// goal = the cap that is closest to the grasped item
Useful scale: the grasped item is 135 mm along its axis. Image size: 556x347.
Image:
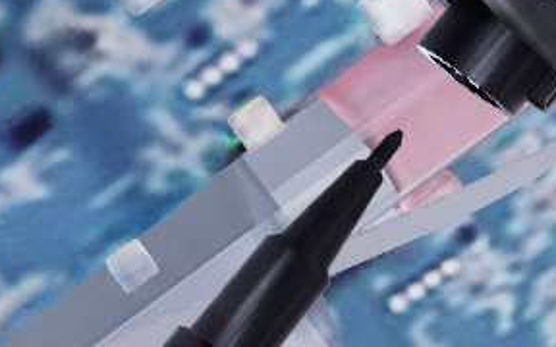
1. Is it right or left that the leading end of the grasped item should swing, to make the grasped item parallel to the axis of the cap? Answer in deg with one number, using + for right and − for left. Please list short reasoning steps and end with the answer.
Leading end at (401, 131)
20 mm back along its center line: (263, 302)
If it were straight, that would be at (262, 300)
The difference has a component of 2.0 px right
At about 10.82 px/mm, that's 2.0 / 10.82 = 0.2 mm
Its back end leans asin(0.2 / 20) = 1° that way, so its leading end points left
Final answer: 1

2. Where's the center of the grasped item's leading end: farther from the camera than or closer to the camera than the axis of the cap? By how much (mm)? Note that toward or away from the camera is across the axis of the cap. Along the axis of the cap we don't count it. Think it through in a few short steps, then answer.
Leading end at (401, 131), cap at (465, 80)
Gap along the axis ≈ 7.0 mm
Pushed straight in, it lands at (451, 70)
Its miss has a component of 0.2 px farther from the camera
Scale that way ≈ 1.01 px/mm
Offset = 0.2 / 1.01 = 0.2 mm
Final answer: 0.2 mm farther

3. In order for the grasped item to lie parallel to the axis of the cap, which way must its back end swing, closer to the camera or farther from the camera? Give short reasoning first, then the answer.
If it were straight, the grasped item would be seen about 88° from end-on
It's seen about 79° from end-on
Its back end leans 88 - 79 = 9° closer to the camera, so its leading end points farther from the camera
Final answer: Farther

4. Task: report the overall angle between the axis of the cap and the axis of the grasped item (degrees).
9
